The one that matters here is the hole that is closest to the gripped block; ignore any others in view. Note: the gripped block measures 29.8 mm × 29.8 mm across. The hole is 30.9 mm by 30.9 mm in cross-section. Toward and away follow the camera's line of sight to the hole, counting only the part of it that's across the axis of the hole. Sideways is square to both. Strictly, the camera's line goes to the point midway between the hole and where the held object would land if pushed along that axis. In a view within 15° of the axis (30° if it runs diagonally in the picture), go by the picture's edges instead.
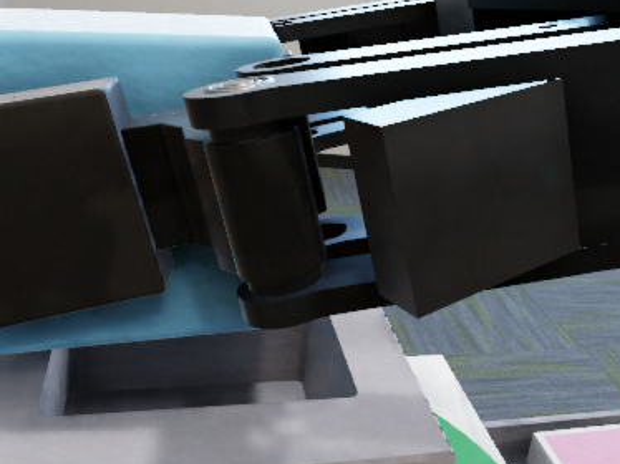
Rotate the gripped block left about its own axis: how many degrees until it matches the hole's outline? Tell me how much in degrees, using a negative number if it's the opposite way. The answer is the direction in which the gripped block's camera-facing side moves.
-4
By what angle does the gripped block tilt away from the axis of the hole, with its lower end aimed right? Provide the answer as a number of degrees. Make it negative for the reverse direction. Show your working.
Lower end at (148, 287)
20 mm back along its center line: (132, 114)
If it were straight, that would be at (158, 119)
The difference has a component of 26.7 px left
At about 10.46 px/mm, that's 26.7 / 10.46 = 2.6 mm
Its upper end leans asin(2.6 / 20) = 7° that way, so its lower end points right
=> 7
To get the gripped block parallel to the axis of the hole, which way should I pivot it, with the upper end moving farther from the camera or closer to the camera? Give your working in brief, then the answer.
If it were straight, the gripped block would be seen about 63° from end-on
It's seen about 68° from end-on
Its upper end leans 68 - 63 = 5° farther from the camera, so its lower end points closer to the camera
=> closer
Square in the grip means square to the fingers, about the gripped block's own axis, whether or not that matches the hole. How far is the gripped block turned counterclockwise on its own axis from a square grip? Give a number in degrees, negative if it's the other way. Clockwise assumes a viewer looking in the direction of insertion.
2
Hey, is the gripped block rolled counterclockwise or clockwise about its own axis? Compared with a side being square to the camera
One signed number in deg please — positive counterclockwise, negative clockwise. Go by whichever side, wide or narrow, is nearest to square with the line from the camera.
-7
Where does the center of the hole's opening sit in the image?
(205, 331)
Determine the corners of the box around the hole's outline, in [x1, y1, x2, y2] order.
[35, 273, 359, 417]
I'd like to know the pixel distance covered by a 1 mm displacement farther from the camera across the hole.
4.2
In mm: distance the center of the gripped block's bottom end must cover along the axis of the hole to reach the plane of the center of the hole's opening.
5.7 mm
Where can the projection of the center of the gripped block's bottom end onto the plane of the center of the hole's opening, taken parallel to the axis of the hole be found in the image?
(146, 330)
